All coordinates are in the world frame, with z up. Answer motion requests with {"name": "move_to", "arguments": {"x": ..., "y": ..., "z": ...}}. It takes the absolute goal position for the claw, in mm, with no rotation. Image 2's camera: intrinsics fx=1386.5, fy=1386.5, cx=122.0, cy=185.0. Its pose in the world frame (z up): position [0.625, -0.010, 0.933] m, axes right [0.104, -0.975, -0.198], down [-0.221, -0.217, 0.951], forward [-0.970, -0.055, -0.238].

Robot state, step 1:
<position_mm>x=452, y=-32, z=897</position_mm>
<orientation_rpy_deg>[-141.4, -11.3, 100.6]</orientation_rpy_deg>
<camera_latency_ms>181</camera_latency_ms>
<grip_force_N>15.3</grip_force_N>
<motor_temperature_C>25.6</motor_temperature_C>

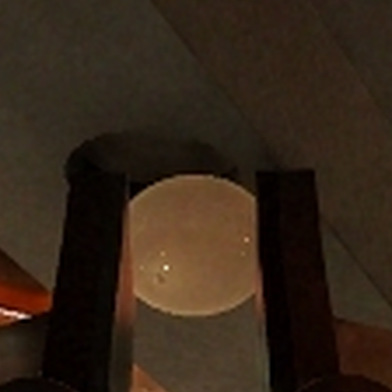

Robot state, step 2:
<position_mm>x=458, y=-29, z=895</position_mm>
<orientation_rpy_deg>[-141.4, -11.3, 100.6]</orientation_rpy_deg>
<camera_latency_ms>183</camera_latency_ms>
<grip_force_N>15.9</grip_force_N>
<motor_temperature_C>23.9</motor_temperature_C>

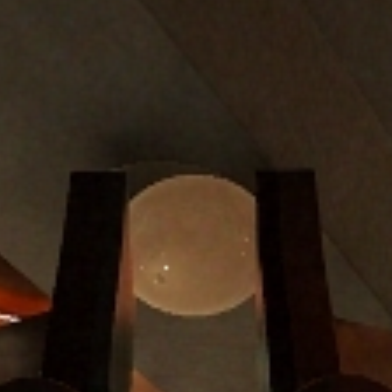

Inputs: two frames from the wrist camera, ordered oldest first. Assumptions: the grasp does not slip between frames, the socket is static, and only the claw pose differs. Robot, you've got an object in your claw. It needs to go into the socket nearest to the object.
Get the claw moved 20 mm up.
{"name": "move_to", "arguments": {"x": 458, "y": -29, "z": 915}}
